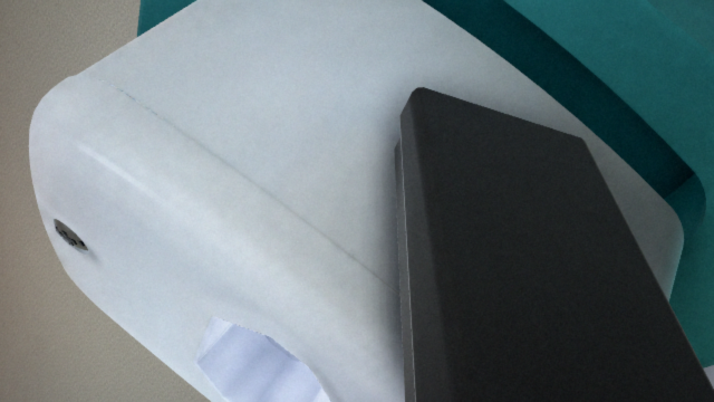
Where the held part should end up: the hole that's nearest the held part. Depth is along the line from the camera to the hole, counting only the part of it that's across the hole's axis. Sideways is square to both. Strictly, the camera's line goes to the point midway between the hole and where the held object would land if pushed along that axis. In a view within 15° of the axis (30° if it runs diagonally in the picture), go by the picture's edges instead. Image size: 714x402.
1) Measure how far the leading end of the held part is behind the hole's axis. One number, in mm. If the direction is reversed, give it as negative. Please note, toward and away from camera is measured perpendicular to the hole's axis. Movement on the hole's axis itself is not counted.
0.8

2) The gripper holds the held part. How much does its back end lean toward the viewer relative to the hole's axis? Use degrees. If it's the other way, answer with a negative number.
-4

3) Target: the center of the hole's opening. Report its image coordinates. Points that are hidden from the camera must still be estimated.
[436, 149]

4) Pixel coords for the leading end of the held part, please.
[420, 168]

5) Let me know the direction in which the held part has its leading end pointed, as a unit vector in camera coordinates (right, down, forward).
[0.52, -0.65, 0.55]

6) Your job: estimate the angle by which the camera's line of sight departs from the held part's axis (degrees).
50°

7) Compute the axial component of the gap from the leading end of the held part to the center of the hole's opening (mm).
5.4 mm

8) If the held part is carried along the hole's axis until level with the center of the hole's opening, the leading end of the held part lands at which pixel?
[434, 151]
